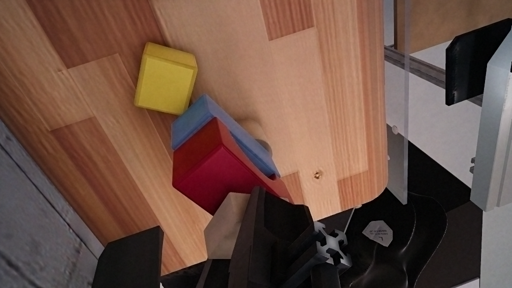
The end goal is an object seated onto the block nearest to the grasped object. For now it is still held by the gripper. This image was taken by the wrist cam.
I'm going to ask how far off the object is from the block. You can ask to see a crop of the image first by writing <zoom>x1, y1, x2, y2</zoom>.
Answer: <zoom>110, 68, 330, 288</zoom>
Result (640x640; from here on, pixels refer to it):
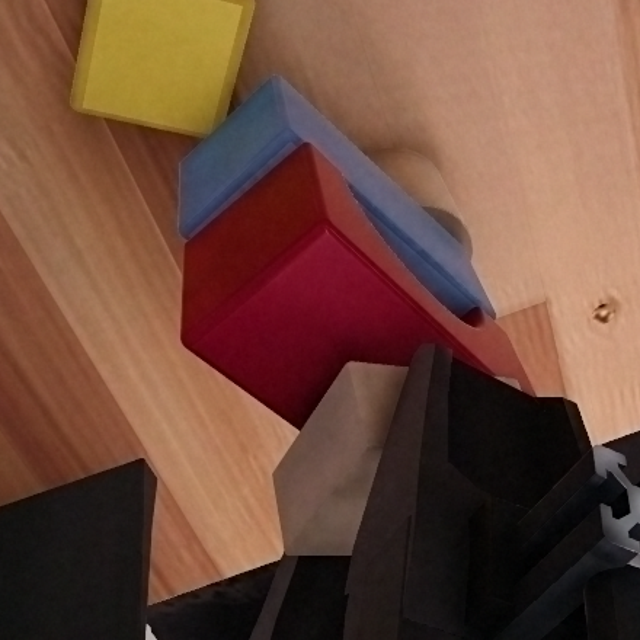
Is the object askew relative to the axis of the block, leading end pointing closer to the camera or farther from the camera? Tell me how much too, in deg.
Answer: 15 deg closer
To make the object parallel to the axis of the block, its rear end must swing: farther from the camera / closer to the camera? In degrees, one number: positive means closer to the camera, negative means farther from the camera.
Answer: 15
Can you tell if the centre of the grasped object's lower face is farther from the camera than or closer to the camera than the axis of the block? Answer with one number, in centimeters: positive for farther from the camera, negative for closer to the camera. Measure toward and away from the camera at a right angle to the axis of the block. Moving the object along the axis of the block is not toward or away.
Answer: 0.16
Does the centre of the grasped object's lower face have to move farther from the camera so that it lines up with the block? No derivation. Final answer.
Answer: No
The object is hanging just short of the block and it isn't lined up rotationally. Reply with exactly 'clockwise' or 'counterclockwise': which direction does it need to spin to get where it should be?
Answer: clockwise
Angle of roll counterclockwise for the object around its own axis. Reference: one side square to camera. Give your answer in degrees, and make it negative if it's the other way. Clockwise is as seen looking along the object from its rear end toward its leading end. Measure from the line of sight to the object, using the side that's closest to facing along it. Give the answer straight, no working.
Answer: -35
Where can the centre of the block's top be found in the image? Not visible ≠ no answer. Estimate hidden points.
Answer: (383, 393)
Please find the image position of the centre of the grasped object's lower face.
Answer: (394, 425)
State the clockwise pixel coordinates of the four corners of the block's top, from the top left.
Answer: (176, 347), (328, 221), (556, 432), (427, 527)
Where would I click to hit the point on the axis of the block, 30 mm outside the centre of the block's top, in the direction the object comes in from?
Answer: (425, 542)
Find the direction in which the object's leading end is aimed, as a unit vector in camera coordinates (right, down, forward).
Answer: [-0.26, -0.70, 0.67]
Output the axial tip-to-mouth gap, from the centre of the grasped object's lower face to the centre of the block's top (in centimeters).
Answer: 0.60
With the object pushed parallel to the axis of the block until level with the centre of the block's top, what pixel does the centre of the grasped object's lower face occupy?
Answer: (386, 400)
